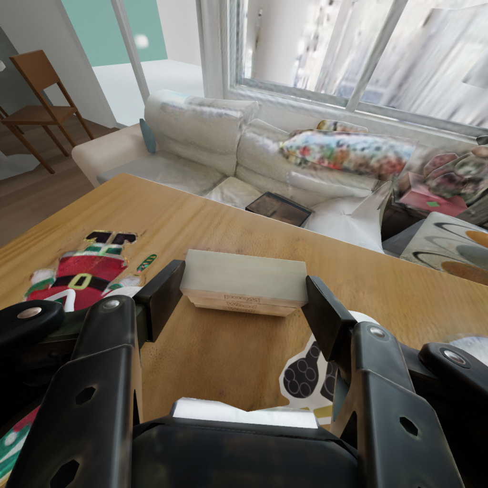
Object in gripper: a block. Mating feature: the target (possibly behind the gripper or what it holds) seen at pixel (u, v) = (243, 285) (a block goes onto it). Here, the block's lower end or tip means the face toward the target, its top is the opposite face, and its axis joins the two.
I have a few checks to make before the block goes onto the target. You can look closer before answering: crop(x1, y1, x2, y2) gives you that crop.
crop(160, 210, 340, 390)
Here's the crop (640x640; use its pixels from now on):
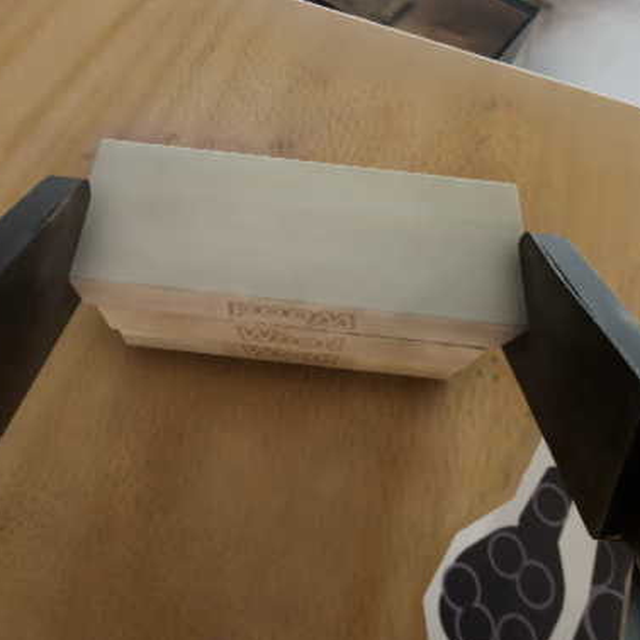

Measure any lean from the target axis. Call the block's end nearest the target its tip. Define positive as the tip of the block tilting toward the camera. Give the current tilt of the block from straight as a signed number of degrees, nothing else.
-4

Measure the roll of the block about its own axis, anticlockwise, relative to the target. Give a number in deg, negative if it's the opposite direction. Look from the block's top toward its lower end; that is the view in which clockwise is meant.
0

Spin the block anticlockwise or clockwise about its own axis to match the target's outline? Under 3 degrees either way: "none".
none

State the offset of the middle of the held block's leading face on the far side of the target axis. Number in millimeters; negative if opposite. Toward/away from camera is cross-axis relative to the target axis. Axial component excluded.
-2

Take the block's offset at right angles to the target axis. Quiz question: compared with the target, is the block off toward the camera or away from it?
Toward it

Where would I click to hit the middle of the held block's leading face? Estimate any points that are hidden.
(298, 257)

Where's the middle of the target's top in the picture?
(297, 267)

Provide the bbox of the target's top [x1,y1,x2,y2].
[93, 192, 488, 352]

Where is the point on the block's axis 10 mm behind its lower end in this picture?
(301, 237)

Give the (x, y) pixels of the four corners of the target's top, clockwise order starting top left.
(127, 192), (476, 233), (488, 352), (93, 306)

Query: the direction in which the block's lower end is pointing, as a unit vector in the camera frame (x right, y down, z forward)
[-0.07, 0.54, 0.84]

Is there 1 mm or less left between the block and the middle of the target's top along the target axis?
no

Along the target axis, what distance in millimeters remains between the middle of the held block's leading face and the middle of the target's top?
10 mm

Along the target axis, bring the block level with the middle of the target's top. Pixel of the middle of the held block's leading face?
(294, 277)

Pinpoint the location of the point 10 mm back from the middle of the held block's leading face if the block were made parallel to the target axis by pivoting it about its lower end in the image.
(302, 233)

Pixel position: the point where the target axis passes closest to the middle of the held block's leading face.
(301, 246)
